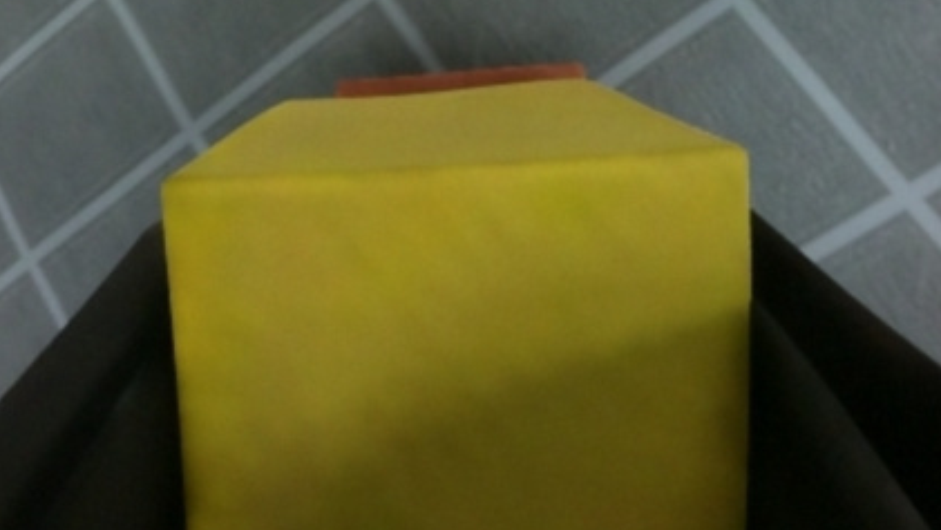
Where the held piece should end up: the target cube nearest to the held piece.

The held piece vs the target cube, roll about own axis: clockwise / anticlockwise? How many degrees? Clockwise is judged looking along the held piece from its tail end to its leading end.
2 degrees clockwise
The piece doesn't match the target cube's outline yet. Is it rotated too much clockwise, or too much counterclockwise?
It's rotated too much clockwise.
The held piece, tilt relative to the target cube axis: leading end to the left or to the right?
Left
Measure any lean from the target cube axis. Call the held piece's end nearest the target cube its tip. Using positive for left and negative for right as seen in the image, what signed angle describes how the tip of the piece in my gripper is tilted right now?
13°
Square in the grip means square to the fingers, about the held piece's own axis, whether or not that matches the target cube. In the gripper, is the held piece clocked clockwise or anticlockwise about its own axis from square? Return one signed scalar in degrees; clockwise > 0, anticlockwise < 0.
+1
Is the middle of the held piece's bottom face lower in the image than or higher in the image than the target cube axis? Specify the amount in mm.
2.1 mm lower
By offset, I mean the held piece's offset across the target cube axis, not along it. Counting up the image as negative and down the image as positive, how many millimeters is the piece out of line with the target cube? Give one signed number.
+2.1 mm
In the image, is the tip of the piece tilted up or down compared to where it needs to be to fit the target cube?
up
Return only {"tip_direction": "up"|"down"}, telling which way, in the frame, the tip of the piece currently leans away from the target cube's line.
{"tip_direction": "up"}
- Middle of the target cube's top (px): x=447, y=212
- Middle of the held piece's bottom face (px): x=440, y=240
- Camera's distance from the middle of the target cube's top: 8.1 cm
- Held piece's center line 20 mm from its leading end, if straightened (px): x=388, y=287
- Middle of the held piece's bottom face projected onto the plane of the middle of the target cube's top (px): x=451, y=229
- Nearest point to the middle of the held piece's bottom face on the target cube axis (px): x=435, y=221
